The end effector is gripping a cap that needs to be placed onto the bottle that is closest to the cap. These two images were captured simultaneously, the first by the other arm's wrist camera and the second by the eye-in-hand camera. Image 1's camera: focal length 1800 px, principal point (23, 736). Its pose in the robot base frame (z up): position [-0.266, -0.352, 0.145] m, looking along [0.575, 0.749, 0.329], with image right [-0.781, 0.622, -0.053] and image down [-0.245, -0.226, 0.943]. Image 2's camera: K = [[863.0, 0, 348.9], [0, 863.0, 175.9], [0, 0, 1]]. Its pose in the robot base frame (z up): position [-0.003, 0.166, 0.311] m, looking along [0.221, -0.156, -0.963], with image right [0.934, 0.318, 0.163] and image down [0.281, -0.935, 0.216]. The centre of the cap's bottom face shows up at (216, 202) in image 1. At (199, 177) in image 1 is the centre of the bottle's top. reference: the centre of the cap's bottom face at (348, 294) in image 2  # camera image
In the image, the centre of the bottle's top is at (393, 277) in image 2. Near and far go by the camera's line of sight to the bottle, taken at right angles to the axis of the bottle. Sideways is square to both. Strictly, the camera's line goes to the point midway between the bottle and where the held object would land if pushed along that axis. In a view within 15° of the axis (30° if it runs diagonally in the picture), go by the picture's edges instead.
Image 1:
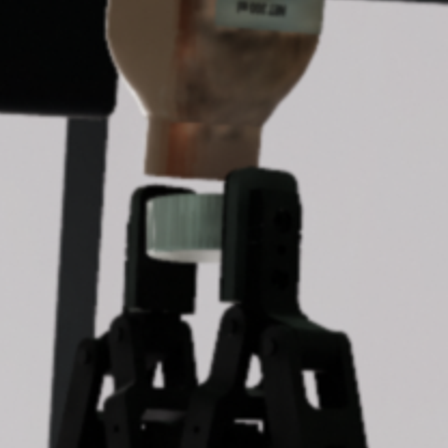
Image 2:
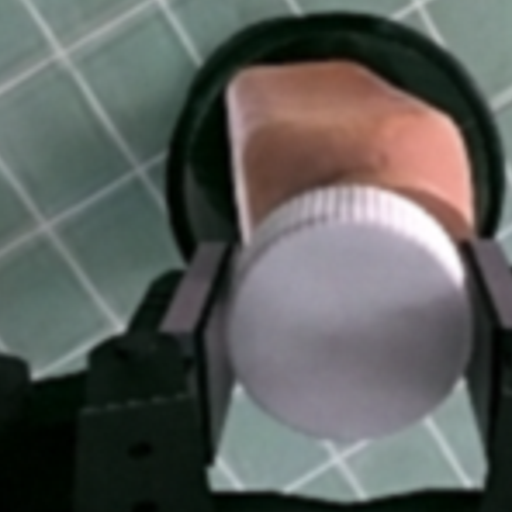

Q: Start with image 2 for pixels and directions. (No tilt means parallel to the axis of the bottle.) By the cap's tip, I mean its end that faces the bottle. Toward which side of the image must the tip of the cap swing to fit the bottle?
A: Left

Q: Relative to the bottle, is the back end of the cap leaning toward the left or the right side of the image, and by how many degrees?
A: Toward the left side, 10 degrees

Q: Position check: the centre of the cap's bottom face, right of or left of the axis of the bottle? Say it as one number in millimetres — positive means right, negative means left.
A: -8.6

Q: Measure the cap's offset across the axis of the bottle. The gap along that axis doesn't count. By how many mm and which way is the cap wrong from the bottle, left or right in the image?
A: 8.6 mm left

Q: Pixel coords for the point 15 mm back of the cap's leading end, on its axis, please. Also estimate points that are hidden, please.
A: (348, 333)

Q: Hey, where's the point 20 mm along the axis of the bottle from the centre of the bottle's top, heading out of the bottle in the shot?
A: (419, 317)

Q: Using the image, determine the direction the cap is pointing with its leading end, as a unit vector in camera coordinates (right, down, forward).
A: [0.00, -0.29, 0.96]

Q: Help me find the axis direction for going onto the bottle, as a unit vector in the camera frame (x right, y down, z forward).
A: [-0.16, -0.22, 0.96]

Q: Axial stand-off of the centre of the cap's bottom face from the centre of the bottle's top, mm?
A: 6.5 mm

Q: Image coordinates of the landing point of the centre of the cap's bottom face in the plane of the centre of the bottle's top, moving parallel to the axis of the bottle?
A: (343, 282)

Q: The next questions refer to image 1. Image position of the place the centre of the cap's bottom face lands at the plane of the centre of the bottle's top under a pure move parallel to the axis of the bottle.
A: (218, 179)
